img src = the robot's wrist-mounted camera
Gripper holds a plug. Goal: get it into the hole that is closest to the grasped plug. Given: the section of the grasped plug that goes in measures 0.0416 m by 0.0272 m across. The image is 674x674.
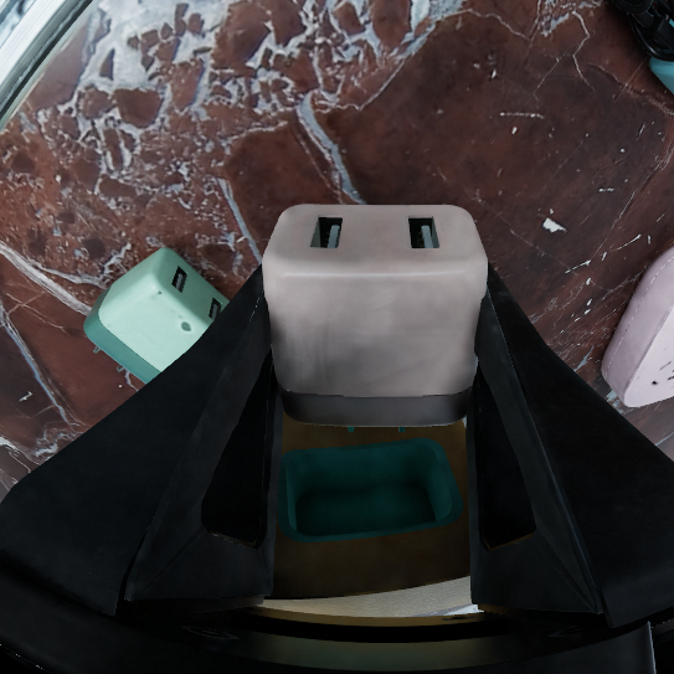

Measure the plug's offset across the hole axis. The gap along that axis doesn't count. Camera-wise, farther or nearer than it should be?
Farther

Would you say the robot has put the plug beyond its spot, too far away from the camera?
Yes

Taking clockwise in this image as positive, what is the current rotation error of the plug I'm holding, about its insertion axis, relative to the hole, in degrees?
+10°

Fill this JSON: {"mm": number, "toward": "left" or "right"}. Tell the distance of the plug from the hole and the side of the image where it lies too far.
{"mm": 2.1, "toward": "right"}

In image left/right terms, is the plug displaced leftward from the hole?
No
